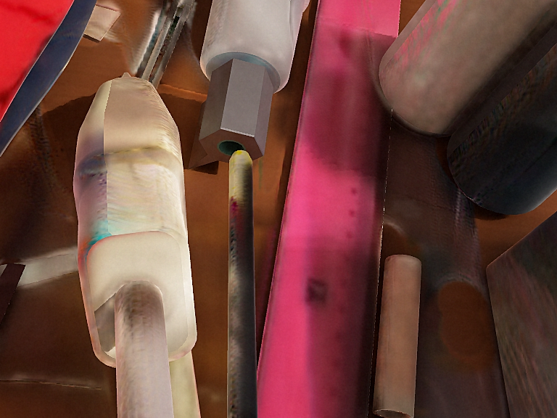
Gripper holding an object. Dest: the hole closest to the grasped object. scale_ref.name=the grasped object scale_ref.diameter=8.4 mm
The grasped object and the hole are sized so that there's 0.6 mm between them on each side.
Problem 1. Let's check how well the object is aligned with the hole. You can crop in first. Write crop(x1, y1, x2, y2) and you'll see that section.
crop(150, 70, 310, 230)
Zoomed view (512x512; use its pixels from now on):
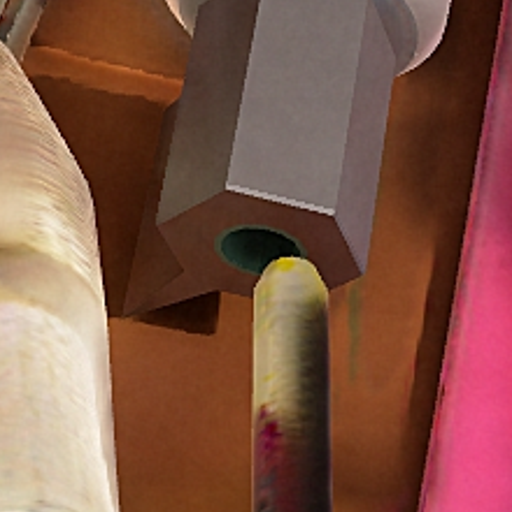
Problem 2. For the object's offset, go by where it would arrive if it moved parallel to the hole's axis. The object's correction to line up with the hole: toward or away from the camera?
Away
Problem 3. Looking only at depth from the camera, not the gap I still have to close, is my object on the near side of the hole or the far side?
It's on the near side.
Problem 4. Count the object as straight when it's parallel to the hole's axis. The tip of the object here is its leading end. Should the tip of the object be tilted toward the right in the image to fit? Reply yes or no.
yes
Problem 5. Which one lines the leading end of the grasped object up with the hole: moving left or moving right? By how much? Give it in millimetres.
3.8 mm left
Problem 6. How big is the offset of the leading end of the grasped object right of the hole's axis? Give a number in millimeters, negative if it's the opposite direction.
3.8
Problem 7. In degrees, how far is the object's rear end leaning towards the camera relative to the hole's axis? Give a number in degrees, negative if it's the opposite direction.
10
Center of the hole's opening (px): (260, 251)
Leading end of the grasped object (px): (290, 274)
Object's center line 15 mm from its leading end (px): (291, 378)
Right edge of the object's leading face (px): (322, 277)
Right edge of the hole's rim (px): (301, 258)
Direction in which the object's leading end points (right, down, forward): [-0.04, -0.80, 0.60]
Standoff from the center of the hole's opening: 8.0 mm
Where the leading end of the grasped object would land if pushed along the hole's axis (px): (300, 216)
